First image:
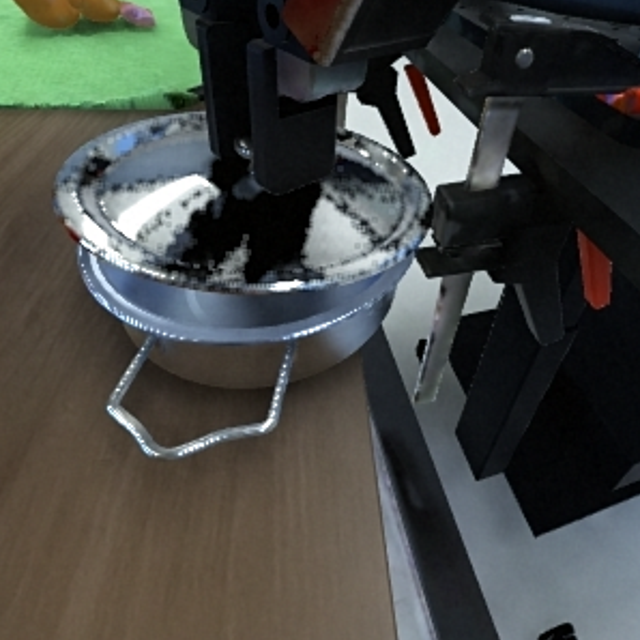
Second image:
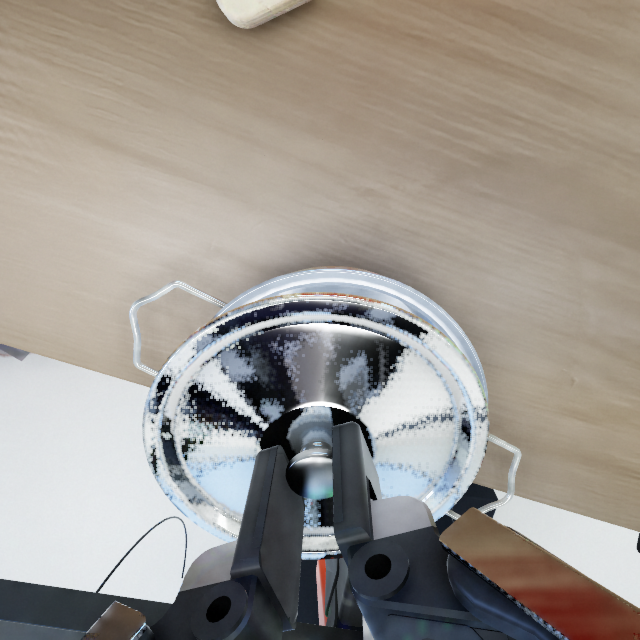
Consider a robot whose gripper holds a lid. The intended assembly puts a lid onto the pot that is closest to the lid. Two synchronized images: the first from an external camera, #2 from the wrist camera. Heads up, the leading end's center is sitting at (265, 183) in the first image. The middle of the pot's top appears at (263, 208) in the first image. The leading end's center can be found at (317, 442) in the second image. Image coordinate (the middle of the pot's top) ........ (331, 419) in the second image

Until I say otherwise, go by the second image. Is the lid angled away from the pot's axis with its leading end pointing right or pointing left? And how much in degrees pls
left, 3.9°

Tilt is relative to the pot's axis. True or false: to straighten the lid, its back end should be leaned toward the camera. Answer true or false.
true

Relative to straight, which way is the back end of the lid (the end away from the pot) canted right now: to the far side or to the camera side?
Far side

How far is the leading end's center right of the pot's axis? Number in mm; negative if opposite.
-4.1

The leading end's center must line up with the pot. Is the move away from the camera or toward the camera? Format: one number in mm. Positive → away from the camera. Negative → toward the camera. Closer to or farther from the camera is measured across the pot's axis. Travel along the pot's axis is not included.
-0.3

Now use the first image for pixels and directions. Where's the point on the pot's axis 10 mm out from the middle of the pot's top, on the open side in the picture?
(261, 182)

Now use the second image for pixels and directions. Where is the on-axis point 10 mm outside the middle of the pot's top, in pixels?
(331, 438)

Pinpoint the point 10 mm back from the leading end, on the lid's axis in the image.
(317, 468)

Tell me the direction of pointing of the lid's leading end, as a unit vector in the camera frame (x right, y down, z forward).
[-0.02, -0.46, 0.89]

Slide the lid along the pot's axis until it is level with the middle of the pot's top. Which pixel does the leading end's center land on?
(318, 419)

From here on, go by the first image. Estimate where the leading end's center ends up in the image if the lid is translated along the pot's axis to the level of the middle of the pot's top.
(267, 216)
